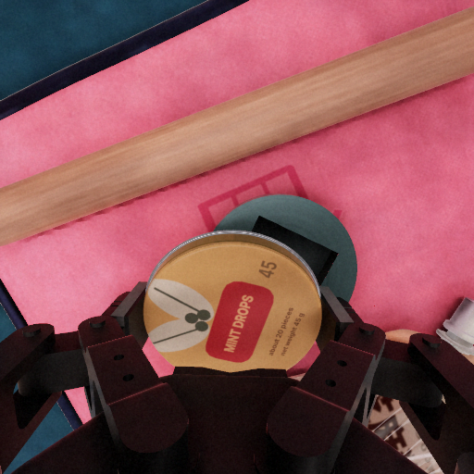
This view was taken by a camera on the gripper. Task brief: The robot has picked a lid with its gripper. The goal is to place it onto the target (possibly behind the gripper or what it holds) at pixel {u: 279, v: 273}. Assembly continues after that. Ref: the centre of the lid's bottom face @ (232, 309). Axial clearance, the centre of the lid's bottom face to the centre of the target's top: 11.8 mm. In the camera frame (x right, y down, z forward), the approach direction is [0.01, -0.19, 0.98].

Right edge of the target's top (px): (357, 262)
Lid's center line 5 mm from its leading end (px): (232, 316)
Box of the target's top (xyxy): [201, 194, 357, 344]
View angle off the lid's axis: 38°
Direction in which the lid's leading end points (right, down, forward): [0.01, -0.42, 0.91]
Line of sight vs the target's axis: 19°
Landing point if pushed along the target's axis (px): (233, 299)
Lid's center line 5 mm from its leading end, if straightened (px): (232, 314)
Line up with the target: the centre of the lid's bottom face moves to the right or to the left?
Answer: Right
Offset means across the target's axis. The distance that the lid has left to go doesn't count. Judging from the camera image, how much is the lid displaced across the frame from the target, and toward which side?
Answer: 23.3 mm toward the left
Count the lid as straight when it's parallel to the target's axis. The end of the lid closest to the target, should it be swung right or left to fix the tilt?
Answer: It should be swung left.
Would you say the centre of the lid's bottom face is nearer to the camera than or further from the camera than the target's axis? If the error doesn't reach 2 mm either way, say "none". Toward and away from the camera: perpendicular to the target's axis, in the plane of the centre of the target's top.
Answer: Further
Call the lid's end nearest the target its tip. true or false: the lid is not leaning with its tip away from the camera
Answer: true
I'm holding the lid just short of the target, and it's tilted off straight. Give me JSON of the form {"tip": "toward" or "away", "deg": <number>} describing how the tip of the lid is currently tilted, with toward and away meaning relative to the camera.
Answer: {"tip": "toward", "deg": 14}
